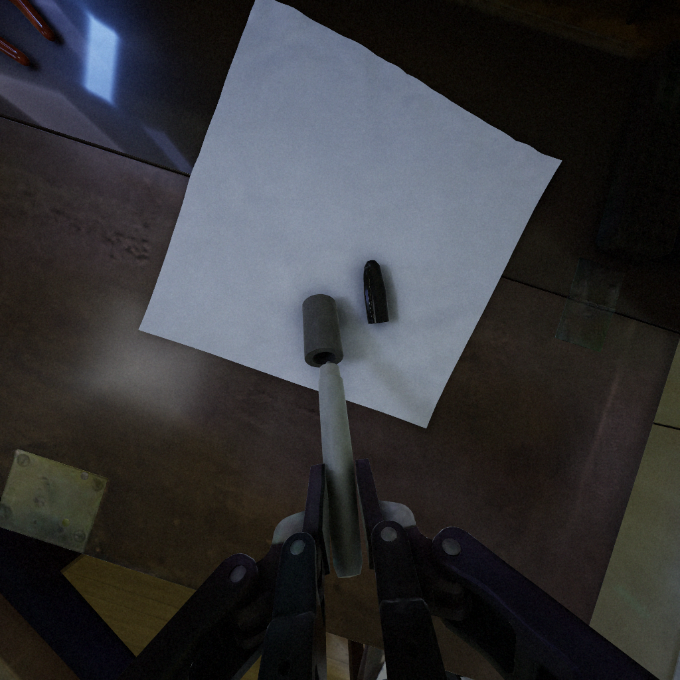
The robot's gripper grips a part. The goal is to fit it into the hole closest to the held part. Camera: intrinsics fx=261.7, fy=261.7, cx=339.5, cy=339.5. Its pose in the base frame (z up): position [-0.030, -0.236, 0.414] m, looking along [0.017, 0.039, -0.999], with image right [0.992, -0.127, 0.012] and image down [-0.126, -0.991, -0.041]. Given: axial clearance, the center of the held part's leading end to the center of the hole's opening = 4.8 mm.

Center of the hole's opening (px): [324, 358]
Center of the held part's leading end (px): [328, 361]
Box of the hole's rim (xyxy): [312, 351, 336, 364]
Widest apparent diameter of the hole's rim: 24 px
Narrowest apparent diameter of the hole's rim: 12 px
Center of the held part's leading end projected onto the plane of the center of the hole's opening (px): [328, 355]
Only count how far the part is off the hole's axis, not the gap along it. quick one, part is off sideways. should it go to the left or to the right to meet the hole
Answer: to the left
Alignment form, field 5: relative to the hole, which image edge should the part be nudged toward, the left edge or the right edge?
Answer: Left edge
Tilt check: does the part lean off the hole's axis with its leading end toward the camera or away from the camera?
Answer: Away
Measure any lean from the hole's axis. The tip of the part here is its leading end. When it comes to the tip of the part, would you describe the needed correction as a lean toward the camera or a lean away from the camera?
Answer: Toward
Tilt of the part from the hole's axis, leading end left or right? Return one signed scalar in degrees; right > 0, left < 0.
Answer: 1
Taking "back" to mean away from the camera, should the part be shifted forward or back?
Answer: back
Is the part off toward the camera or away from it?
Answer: toward
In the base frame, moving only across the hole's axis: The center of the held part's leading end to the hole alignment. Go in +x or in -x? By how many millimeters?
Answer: 2.9 mm -x
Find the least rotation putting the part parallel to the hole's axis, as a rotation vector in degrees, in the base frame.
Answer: [8, 0, 0]
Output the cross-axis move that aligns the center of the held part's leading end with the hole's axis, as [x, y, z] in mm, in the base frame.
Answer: [-2.9, -1.6, -2.6]
